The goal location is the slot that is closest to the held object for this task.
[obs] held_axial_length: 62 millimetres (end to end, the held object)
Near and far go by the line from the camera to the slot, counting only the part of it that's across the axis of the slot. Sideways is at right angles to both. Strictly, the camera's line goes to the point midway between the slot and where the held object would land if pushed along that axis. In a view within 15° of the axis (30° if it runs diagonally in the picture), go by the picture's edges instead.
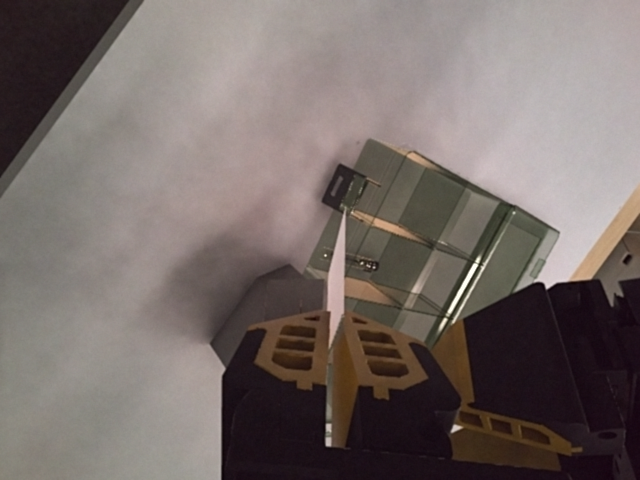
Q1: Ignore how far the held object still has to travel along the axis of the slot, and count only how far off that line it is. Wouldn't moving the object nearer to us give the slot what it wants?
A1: No
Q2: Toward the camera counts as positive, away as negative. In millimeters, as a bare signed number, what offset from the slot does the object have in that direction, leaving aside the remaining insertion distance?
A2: 8
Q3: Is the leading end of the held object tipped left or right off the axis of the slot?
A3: Left
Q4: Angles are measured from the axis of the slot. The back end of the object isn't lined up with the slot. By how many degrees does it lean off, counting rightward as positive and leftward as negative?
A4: +10°
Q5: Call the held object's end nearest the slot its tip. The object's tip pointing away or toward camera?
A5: away
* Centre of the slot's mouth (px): [301, 337]
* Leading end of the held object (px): [327, 317]
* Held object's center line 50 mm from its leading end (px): [341, 271]
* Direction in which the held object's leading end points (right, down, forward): [-0.08, 0.45, 0.89]
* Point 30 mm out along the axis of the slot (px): [290, 314]
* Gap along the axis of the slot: 30 mm
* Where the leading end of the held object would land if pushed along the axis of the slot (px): [334, 339]
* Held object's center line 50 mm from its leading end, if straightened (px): [311, 265]
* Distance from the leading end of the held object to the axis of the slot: 17 mm
